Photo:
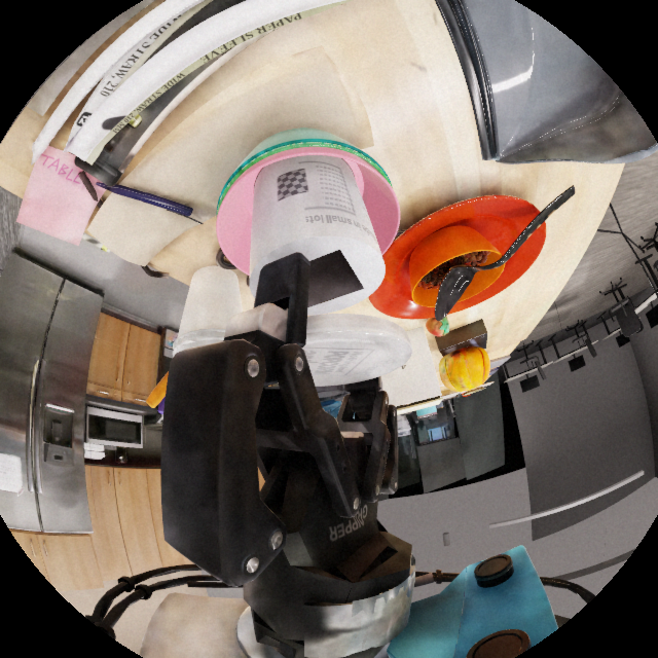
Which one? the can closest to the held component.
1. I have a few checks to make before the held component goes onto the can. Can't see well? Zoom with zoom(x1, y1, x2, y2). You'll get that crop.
zoom(180, 210, 420, 450)
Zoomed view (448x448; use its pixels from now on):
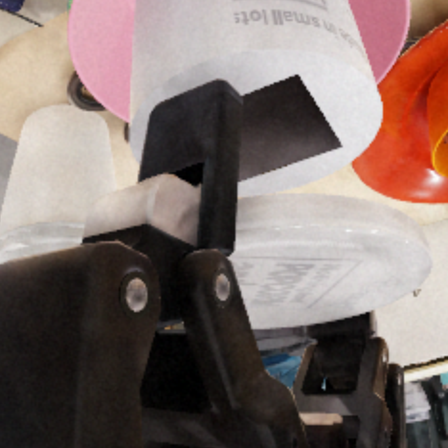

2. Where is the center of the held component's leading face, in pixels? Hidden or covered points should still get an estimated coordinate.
[276, 265]

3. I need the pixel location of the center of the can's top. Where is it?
[257, 139]

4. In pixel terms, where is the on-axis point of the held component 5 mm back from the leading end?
[278, 284]

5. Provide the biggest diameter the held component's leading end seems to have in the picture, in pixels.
302 px

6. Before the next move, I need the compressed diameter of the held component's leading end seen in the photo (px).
113 px

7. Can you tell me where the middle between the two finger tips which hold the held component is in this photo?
[284, 147]

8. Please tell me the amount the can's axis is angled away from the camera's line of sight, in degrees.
56°

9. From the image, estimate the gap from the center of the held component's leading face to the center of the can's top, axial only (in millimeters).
38.5 mm

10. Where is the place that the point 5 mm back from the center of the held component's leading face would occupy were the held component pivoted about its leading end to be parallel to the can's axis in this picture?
[279, 284]

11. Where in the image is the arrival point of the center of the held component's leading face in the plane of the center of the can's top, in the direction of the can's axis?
[256, 141]

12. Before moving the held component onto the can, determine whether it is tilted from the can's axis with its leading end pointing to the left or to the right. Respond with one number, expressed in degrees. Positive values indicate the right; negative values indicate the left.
5

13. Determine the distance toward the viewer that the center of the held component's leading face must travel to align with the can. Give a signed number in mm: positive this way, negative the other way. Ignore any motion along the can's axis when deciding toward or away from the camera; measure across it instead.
1.2

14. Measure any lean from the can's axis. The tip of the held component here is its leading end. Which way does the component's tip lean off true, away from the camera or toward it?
Away

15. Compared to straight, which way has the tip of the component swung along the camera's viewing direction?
Away from the camera

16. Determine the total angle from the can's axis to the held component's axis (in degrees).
5°
